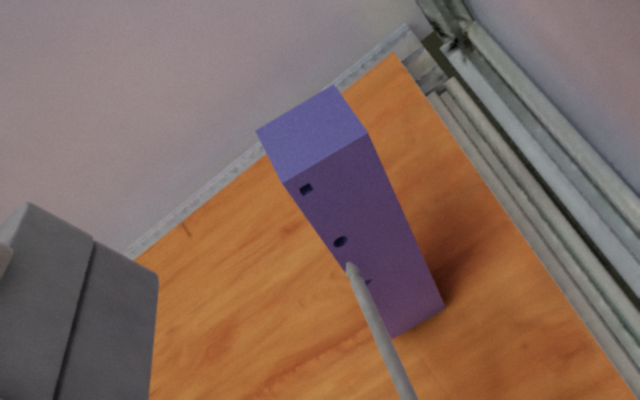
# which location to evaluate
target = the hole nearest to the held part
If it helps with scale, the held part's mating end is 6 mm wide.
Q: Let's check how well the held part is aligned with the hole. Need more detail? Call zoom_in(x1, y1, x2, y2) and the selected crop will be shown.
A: zoom_in(290, 190, 420, 320)
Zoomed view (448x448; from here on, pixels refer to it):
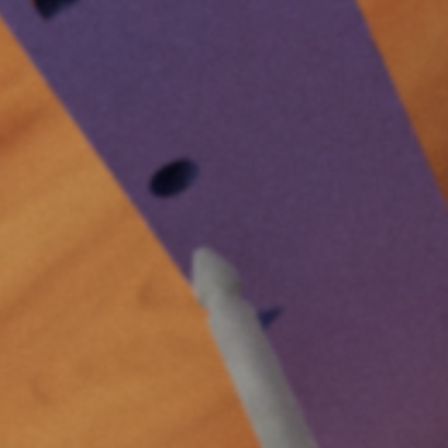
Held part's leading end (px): (201, 252)
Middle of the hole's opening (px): (174, 178)
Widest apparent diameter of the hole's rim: 54 px
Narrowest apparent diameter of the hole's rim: 31 px
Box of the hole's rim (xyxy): [149, 159, 198, 197]
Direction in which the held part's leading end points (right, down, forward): [-0.27, -0.61, 0.74]
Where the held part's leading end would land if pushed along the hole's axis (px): (145, 147)
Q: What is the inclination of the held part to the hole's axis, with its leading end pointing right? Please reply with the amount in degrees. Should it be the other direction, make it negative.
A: 3
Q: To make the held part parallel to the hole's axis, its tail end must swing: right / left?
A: Right
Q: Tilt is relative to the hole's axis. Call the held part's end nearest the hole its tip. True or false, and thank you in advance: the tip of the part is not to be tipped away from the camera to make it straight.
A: True
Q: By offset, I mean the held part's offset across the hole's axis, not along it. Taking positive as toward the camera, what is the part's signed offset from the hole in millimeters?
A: +9.7 mm
